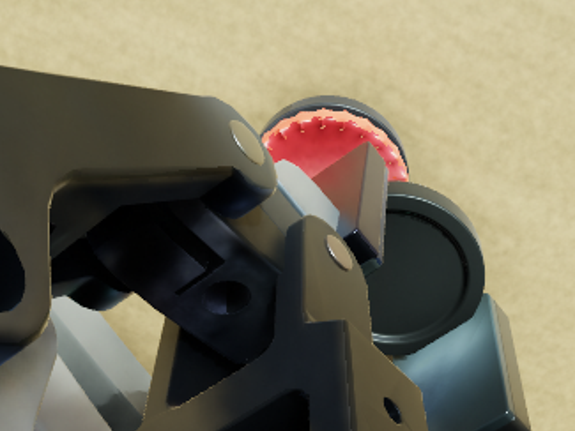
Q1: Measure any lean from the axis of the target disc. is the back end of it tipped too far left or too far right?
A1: left

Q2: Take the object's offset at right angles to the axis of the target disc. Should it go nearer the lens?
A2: Yes

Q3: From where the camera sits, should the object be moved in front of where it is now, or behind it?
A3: in front

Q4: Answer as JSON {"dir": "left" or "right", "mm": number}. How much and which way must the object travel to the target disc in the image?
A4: {"dir": "left", "mm": 12.5}

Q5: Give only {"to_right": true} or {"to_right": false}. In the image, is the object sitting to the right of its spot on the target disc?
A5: {"to_right": true}

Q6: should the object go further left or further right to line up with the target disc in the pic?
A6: further left
